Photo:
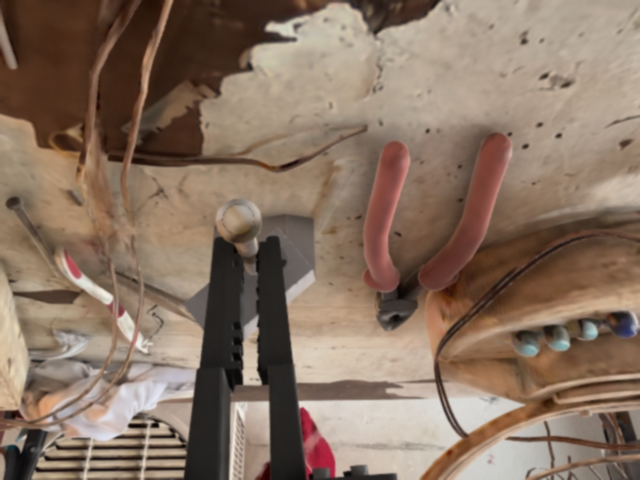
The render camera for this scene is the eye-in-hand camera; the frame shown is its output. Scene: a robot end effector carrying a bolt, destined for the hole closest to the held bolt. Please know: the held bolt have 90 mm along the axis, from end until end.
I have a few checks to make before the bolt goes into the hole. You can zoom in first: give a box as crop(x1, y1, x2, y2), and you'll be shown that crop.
crop(220, 210, 320, 310)
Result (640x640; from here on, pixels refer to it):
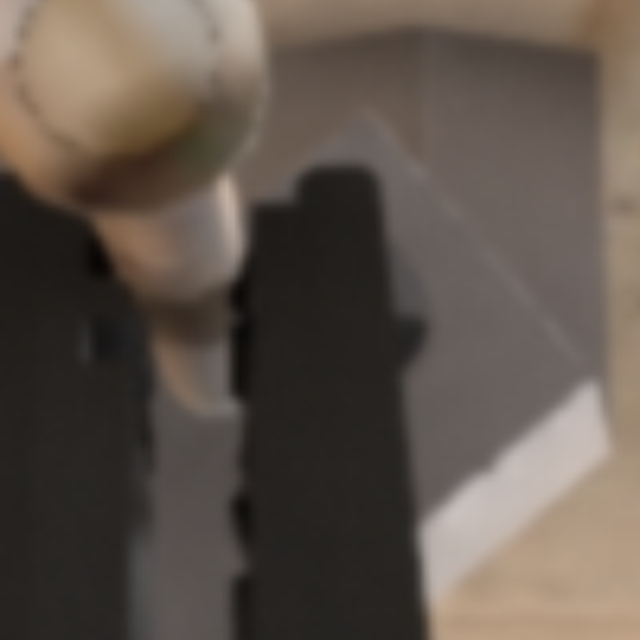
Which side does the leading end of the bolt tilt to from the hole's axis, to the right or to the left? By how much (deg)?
left, 6°
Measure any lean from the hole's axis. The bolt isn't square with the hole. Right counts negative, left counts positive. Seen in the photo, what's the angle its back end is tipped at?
-6°
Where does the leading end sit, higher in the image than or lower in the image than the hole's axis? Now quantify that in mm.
lower, 5 mm
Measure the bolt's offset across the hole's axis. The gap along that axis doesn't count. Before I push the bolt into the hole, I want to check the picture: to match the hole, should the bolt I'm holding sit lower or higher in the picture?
higher
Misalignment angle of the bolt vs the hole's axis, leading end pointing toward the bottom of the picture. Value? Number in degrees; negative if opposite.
-1
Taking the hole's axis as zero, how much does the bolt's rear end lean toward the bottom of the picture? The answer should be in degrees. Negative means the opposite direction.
1
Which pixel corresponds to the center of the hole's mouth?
[343, 312]
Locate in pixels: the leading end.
[216, 371]
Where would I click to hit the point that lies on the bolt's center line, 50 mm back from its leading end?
[178, 247]
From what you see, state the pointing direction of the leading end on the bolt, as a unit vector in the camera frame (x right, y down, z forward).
[-0.10, 0.16, 0.98]
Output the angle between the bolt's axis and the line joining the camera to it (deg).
7°
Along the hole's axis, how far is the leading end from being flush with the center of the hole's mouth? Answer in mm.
Can't tell exactly from nearly end-on: about 0 to 18 mm. A side view would help.
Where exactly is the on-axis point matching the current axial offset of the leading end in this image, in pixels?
[330, 292]
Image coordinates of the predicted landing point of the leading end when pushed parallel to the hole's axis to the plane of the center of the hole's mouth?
[234, 387]
